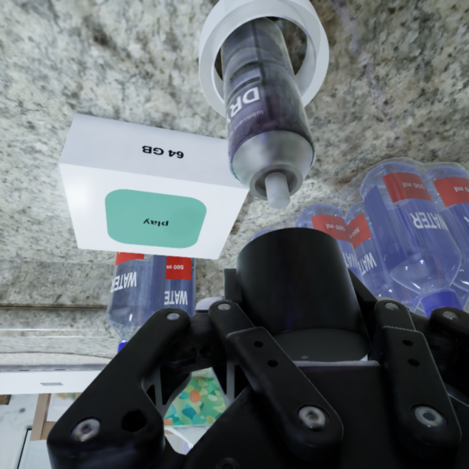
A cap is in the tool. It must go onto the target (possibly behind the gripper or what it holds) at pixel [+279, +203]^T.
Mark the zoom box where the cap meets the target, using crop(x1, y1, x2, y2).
crop(200, 180, 410, 390)
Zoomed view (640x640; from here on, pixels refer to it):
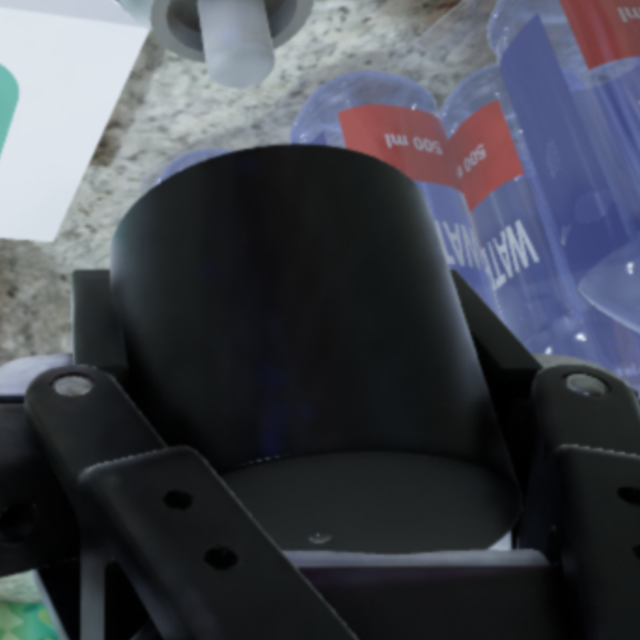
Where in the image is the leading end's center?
(268, 250)
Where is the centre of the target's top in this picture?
(242, 70)
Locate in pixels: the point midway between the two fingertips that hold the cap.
(256, 312)
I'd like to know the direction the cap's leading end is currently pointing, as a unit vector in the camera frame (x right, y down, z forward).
[-0.04, -0.75, 0.66]
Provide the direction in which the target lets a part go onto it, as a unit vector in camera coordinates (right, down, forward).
[-0.06, -0.83, 0.55]
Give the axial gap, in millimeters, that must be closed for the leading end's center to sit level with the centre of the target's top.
33.2 mm
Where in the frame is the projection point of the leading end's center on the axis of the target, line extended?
(271, 235)
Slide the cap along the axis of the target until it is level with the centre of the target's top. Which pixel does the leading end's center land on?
(240, 88)
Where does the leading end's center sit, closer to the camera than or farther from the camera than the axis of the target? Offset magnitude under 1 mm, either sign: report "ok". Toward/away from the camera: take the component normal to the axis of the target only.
farther
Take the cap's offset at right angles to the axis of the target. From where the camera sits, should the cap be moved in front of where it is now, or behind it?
in front
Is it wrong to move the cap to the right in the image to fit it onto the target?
No
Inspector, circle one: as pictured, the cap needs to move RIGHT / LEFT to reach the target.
Right
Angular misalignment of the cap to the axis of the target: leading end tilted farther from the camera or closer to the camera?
farther
